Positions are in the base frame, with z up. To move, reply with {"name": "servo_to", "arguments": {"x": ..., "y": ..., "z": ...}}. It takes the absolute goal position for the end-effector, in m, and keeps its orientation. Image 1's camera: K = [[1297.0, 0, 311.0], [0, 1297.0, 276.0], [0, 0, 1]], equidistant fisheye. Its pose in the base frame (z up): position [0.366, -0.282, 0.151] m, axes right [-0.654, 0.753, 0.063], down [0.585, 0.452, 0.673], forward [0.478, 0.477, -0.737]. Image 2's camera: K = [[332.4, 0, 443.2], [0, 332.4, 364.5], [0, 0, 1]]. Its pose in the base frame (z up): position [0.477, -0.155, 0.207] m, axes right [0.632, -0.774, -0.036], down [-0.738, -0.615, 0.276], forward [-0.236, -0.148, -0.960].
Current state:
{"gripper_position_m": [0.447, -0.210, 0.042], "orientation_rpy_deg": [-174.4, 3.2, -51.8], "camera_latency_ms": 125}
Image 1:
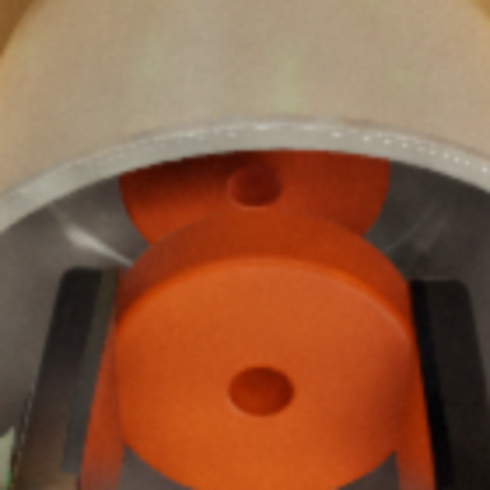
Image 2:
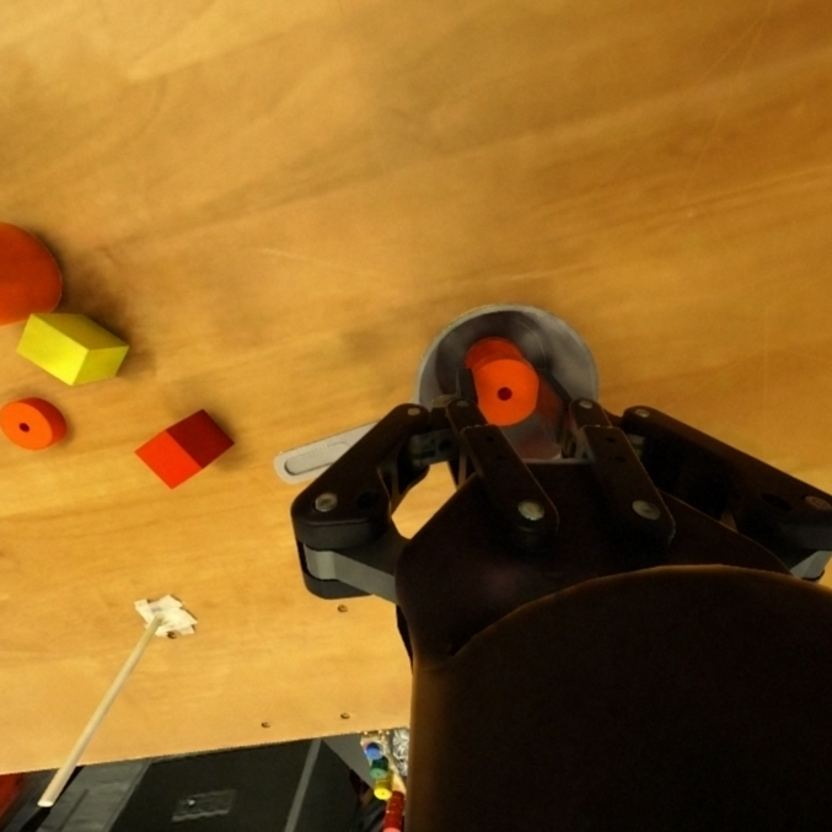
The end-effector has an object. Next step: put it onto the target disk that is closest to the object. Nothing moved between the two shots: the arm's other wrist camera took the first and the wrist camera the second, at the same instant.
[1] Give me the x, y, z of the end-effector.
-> [0.447, -0.210, 0.042]
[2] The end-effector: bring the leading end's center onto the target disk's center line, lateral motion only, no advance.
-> {"name": "servo_to", "arguments": {"x": 0.447, "y": -0.210, "z": 0.042}}
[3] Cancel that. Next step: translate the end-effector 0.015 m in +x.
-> {"name": "servo_to", "arguments": {"x": 0.462, "y": -0.210, "z": 0.042}}
